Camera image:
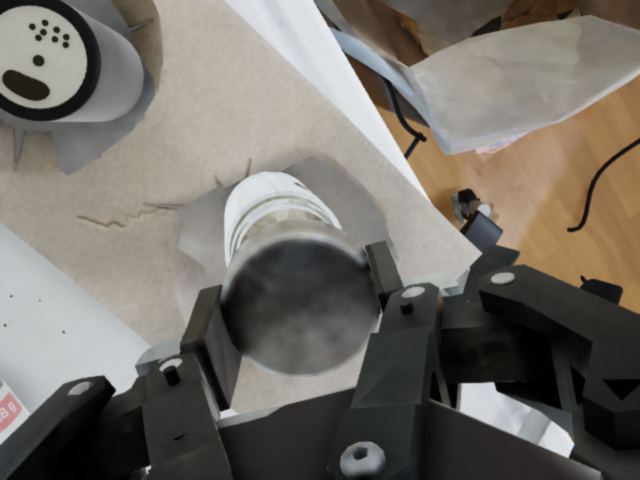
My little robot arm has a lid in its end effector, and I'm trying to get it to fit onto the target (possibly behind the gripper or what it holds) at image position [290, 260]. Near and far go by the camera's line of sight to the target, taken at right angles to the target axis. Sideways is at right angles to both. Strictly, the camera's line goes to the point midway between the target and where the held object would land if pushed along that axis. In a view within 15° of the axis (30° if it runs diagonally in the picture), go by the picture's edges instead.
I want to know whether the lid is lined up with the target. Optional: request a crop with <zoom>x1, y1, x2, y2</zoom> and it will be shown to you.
<zoom>210, 130, 450, 370</zoom>
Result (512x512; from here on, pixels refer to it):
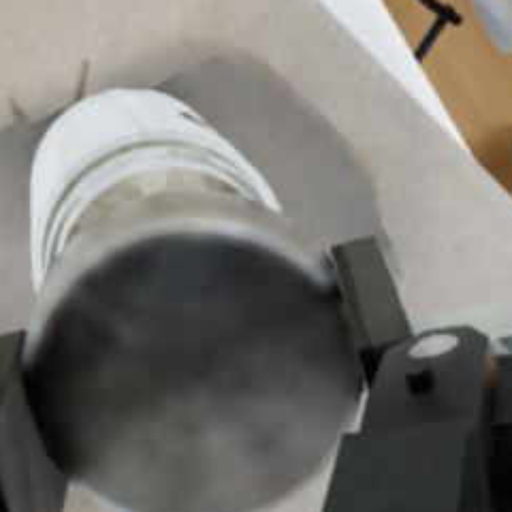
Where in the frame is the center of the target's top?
(171, 278)
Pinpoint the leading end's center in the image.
(192, 342)
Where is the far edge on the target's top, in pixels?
(217, 386)
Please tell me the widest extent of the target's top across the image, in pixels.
248
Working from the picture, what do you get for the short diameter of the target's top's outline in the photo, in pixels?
236
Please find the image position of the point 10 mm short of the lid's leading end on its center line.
(193, 373)
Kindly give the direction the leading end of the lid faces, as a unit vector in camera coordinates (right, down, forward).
[-0.04, -0.33, 0.94]
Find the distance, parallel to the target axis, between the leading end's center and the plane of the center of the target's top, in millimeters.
Can't tell exactly when looking along the axis: about 22 to 44 mm. A side view would help.
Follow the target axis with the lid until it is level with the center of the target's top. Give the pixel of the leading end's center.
(173, 295)
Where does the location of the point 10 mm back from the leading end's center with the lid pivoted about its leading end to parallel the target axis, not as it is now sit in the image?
(201, 363)
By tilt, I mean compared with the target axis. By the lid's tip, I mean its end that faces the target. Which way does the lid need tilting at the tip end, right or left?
Left
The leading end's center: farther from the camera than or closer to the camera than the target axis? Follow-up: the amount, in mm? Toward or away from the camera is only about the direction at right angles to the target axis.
3 mm farther
